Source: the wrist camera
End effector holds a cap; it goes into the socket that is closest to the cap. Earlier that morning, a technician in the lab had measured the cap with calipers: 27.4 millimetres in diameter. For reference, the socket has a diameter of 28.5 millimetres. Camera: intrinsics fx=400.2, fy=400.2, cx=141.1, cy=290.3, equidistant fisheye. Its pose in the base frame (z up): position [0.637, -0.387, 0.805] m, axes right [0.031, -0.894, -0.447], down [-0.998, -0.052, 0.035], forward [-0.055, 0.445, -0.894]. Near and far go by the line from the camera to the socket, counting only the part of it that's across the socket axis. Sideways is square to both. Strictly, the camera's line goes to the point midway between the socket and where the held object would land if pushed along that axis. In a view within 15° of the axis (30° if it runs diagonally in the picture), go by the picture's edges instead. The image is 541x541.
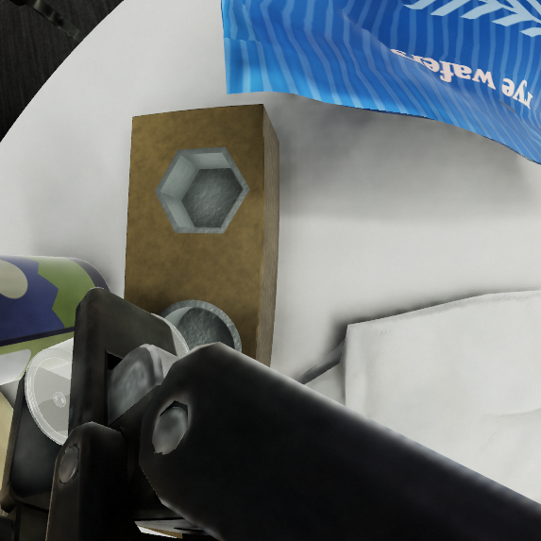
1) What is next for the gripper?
Tilt the cap's tail end 6 degrees toward the camera, pivoting on its leading end. Move the cap 2 mm down in the image and 2 mm toward the camera. Then slide it straight in.

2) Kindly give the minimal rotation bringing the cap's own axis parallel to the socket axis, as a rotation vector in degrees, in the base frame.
[5, 2, 0]

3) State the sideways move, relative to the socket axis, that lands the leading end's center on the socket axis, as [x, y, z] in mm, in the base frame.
[-1.2, -2.7, 0.0]

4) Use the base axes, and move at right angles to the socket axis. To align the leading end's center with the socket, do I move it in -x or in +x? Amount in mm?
1 mm -x
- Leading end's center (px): (145, 363)
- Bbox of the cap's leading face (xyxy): [103, 312, 192, 413]
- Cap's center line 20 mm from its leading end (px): (98, 383)
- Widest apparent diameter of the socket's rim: 86 px
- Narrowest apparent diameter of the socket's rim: 80 px
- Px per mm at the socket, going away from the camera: 2.8
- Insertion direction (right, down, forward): [0.45, -0.04, 0.89]
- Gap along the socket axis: 30 mm
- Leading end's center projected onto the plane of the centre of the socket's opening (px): (185, 345)
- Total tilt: 6 degrees
